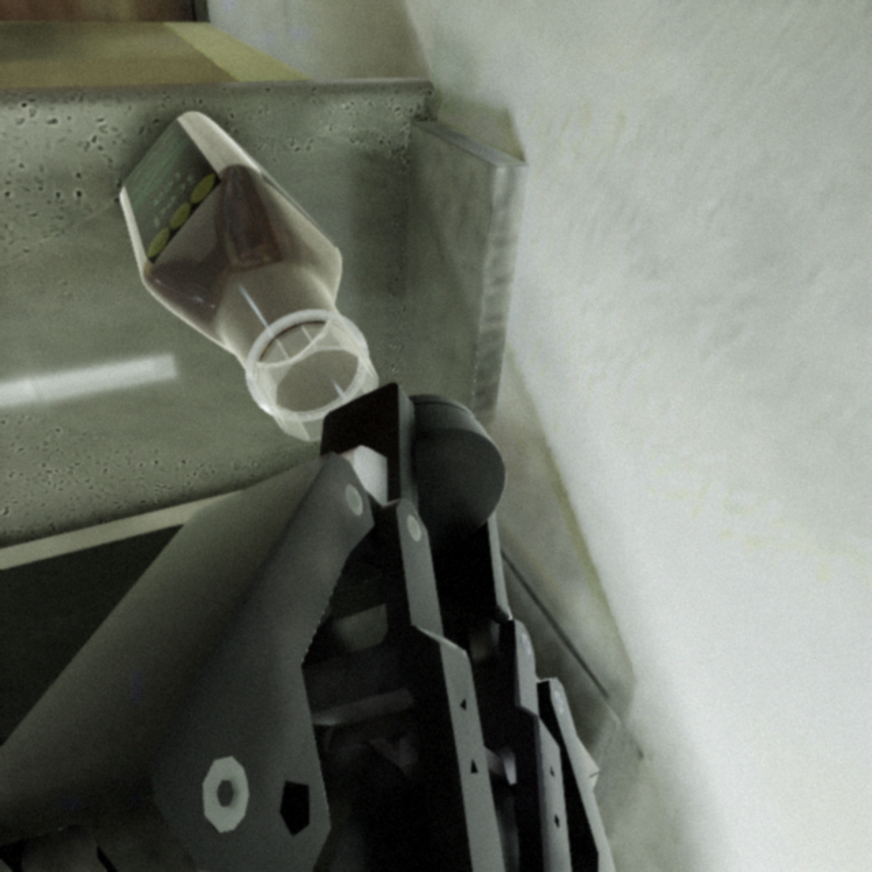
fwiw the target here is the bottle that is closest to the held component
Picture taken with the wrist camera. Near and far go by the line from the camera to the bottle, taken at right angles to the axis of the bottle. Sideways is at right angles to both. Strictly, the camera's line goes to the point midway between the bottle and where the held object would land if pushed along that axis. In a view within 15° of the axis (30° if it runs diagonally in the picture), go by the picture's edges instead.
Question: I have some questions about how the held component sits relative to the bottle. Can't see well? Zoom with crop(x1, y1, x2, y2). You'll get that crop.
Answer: crop(240, 230, 590, 580)
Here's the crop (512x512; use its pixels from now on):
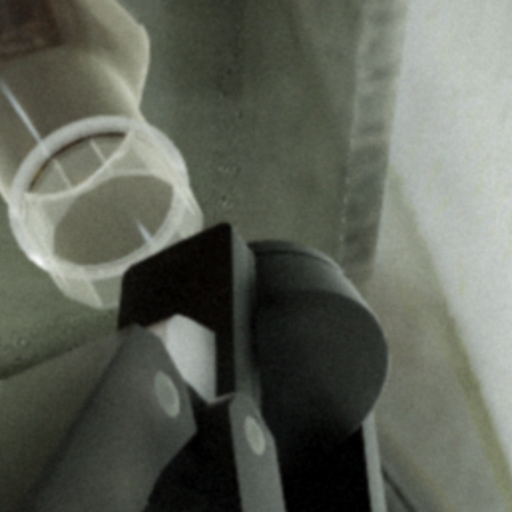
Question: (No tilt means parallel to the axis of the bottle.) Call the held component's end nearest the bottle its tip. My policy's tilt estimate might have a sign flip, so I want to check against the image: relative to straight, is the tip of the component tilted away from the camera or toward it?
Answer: The tip is tilted away from the camera.
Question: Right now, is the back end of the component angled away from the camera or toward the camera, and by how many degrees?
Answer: Toward the camera, 5.8 degrees
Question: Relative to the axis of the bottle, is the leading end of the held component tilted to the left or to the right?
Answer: right
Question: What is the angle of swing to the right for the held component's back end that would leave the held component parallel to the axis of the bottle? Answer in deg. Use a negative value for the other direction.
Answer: 4.1
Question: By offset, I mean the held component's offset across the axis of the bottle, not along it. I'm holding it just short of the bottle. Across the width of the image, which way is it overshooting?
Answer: To the right.
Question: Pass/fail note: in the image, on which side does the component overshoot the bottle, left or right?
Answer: Right
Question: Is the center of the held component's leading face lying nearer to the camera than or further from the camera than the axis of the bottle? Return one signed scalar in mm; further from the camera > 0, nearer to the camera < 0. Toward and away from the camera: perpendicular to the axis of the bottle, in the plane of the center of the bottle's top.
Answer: 4.4
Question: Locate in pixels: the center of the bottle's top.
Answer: [126, 241]
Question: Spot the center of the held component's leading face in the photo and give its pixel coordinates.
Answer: [251, 331]
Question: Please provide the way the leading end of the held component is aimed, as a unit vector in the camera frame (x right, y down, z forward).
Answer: [-0.34, -0.53, 0.78]
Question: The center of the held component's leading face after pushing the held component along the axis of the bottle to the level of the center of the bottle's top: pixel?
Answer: [178, 228]
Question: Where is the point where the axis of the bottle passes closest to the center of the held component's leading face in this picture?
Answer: [192, 349]
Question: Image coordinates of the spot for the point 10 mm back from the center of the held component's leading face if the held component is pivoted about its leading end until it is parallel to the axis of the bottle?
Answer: [275, 365]
